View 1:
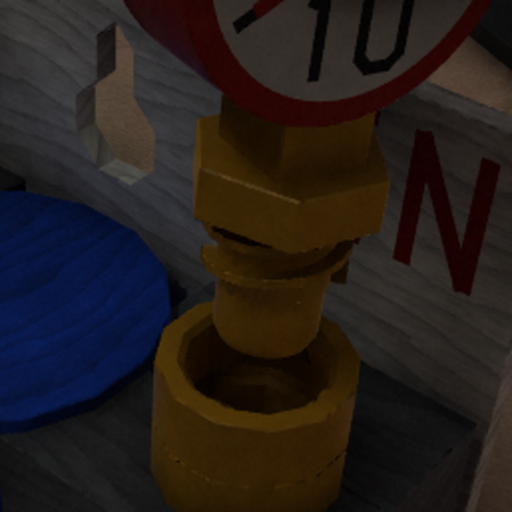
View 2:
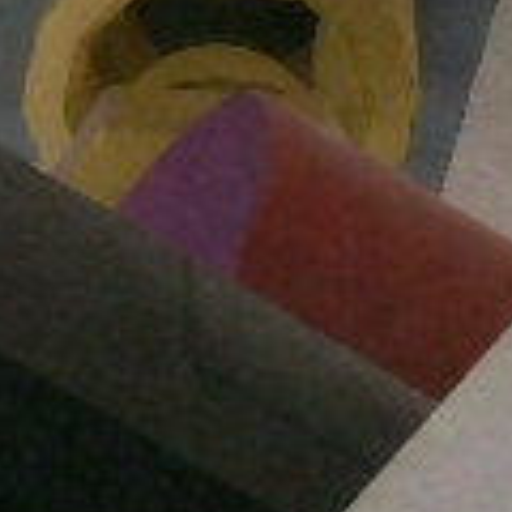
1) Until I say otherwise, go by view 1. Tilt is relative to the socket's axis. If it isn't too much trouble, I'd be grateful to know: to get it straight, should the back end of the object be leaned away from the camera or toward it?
Toward

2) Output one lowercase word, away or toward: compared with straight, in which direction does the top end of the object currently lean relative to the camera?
away

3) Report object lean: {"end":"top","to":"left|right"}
{"end":"top","to":"right"}
